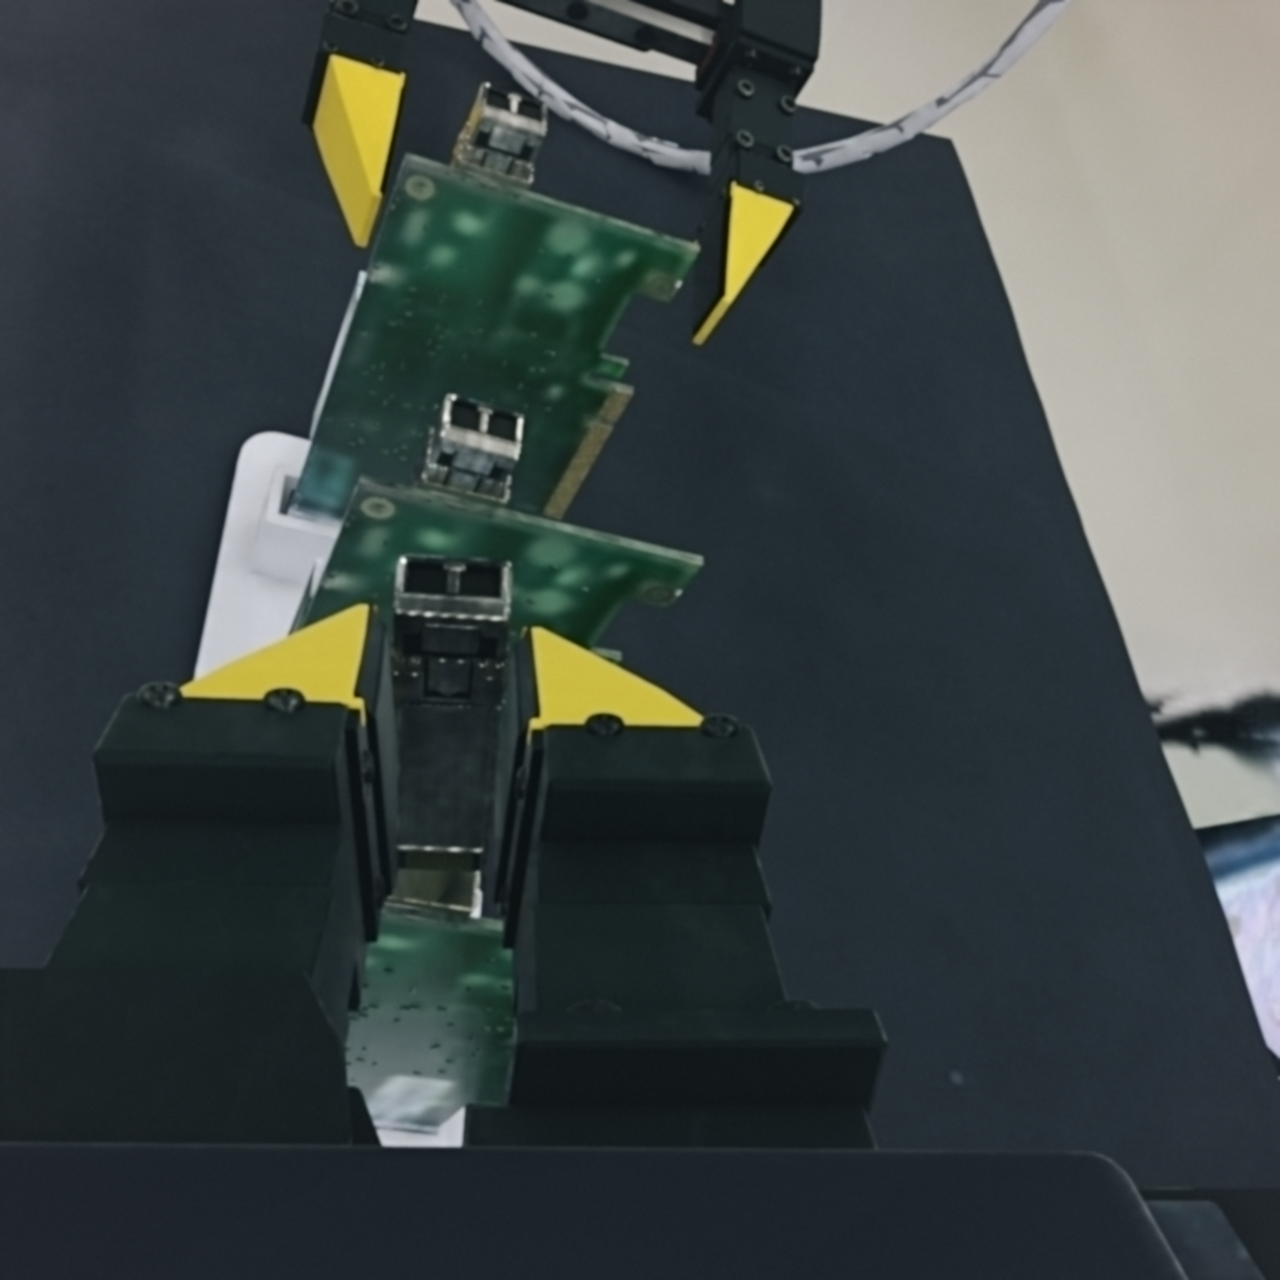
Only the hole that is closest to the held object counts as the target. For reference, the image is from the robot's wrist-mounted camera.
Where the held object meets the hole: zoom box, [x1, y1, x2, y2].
[330, 530, 740, 940]
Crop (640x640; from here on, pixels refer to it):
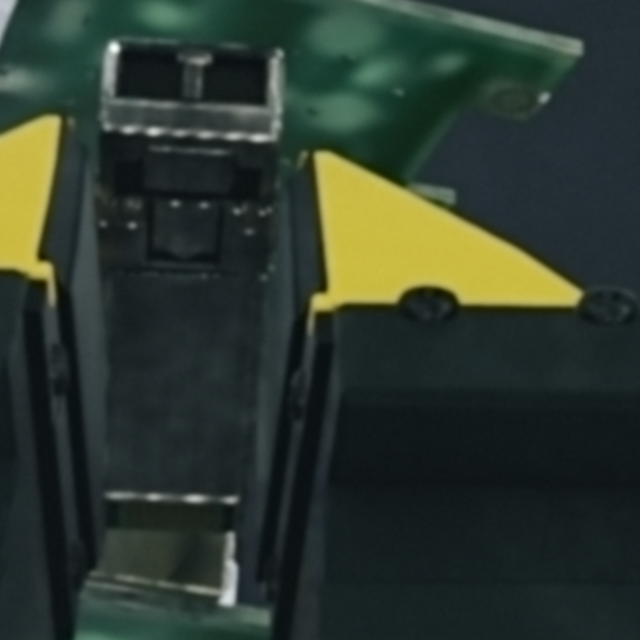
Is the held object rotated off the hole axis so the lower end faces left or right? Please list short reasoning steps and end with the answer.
Lower end at [170, 531]
50 mm back along its center line: [189, 143]
If it were straight, that would be at [346, 290]
The difference has a component of 155.4 px left
At about 12.77 px/mm, that's 155.4 / 12.77 = 12.2 mm
Its top leans asin(12.2 / 50) = 14° that way, so its lower end points right
So: right
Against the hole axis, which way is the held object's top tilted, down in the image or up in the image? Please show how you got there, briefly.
Lower end at [170, 531]
50 mm back along its center line: [189, 143]
If it were straight, that would be at [346, 290]
The difference has a component of 135.6 px up in the image
At about 11.3 px/mm, that's 135.6 / 11.3 = 12.0 mm
Its top leans asin(12.0 / 50) = 14° that way, so its lower end points down in the image
So: up
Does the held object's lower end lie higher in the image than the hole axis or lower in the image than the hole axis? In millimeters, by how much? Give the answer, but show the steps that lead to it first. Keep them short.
Lower end at [170, 531], hole at [154, 532]
Gap along the axis ≈ 4.4 mm
Pushed straight in, it lands at [157, 548]
Its miss has a component of 15.0 px down in the image
Scale that way ≈ 9.98 px/mm
Offset = 15.0 / 9.98 = 1.5 mm
So: 1.5 mm lower
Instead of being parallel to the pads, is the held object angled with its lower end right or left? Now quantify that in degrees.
0°
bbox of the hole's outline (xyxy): [76, 473, 230, 592]
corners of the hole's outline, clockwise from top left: [86, 473], [230, 496], [223, 592], [76, 570]
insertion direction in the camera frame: [-0.37, 0.48, 0.79]
